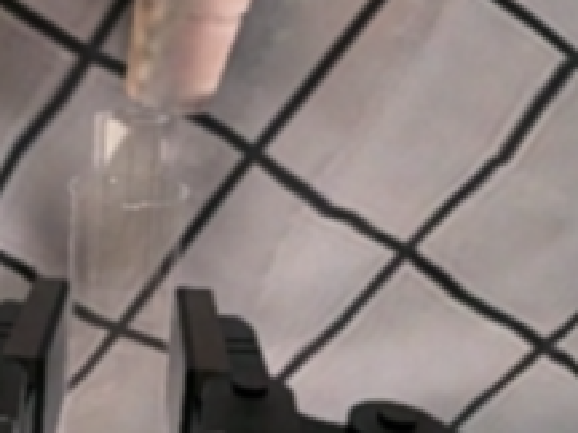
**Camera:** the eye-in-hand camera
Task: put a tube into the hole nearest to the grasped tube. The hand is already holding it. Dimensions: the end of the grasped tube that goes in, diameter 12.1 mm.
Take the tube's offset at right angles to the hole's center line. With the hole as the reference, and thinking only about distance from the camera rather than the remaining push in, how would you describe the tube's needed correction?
Further from the camera
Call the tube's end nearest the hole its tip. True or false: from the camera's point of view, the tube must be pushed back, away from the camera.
True
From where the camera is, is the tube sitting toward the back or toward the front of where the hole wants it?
front
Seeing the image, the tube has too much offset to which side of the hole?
The left
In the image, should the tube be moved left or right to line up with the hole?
Right
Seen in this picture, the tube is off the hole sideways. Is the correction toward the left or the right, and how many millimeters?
Toward the right, 4.9 mm
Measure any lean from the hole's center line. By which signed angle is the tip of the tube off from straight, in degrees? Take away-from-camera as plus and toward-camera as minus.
+11°
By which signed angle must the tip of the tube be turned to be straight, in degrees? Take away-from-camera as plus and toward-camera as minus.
-11°
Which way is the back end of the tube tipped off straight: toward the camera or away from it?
The back end is tipped toward the camera.
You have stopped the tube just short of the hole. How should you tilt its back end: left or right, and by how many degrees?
Left, 9°
